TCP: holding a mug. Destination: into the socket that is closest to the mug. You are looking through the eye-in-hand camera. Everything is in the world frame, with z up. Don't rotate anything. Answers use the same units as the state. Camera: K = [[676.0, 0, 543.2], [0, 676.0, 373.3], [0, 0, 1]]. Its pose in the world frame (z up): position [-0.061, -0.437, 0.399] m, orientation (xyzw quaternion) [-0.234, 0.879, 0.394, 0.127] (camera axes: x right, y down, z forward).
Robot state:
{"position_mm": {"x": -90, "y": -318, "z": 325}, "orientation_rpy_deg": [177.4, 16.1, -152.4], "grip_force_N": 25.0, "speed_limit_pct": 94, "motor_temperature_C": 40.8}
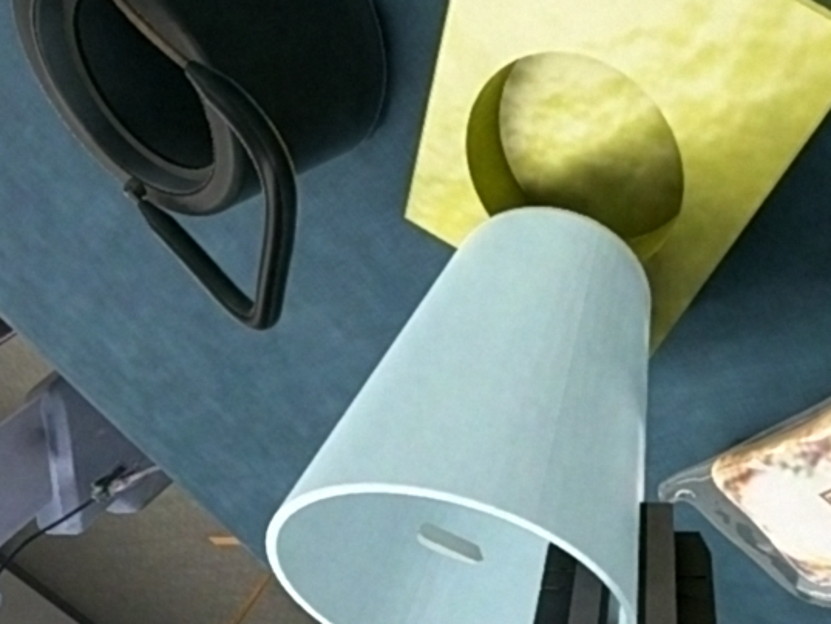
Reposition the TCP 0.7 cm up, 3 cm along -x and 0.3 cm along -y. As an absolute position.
{"x": -120, "y": -321, "z": 332}

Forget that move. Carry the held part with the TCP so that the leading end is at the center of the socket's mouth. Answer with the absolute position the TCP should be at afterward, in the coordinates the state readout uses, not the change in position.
{"x": -79, "y": -352, "z": 314}
